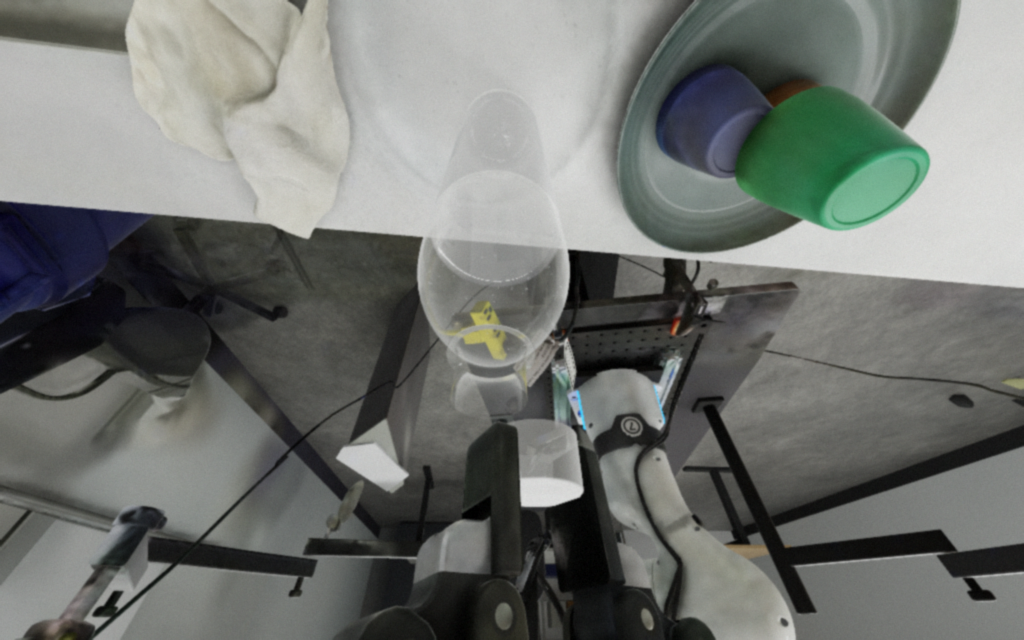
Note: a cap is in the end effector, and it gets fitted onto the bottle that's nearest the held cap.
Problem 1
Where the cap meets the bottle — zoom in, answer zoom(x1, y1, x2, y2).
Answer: zoom(350, 200, 660, 510)
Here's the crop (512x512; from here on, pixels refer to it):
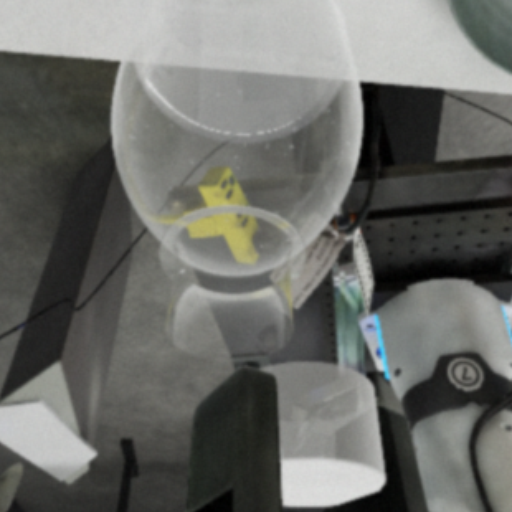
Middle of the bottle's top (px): (232, 262)
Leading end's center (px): (304, 394)
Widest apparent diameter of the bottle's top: 147 px
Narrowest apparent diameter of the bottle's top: 88 px
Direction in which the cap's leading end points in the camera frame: [0.02, -0.72, 0.70]
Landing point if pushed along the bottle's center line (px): (298, 297)
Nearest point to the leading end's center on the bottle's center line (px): (228, 363)
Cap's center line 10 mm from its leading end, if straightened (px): (307, 443)

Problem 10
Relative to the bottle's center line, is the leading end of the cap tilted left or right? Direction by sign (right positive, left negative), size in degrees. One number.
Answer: 2

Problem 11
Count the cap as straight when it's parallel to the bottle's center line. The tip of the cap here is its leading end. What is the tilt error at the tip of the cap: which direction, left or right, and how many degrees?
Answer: Right, 2°

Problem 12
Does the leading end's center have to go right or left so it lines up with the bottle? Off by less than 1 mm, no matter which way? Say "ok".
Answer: Left

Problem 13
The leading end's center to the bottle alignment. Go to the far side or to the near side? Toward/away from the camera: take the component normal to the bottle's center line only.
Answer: Near side
